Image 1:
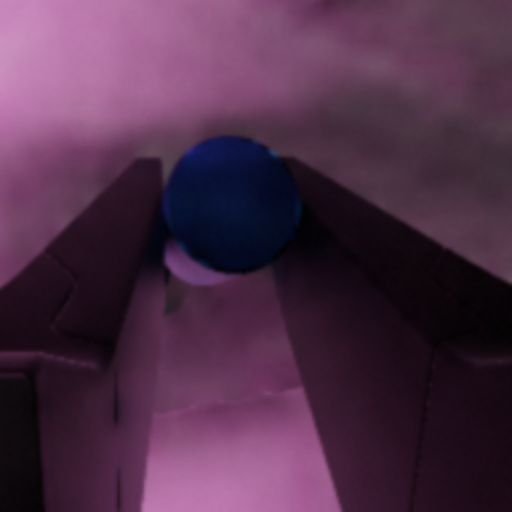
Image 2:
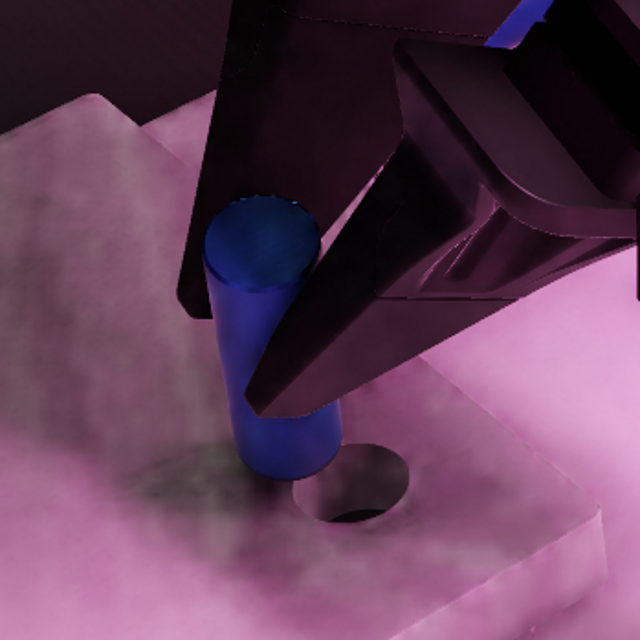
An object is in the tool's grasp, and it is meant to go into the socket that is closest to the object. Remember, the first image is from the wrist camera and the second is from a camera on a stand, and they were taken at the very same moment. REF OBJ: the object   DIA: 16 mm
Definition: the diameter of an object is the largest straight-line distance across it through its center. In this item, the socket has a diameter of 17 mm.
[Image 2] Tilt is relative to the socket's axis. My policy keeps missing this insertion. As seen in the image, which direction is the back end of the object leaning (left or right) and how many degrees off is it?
Right, 2 degrees
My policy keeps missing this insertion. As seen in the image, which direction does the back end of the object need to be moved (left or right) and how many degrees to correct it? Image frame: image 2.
Left, 2 degrees
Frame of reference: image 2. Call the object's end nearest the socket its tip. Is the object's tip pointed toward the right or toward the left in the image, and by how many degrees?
Toward the left, 2°
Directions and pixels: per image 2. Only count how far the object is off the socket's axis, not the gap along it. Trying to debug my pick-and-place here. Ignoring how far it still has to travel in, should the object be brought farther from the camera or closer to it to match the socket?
Closer
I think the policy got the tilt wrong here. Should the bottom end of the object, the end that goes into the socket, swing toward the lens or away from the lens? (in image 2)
toward
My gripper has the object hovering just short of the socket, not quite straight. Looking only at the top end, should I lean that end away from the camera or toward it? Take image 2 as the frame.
Away from the camera.
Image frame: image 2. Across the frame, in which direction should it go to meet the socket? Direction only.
right
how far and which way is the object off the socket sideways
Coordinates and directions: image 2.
8 mm left
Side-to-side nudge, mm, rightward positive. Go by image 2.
8 mm
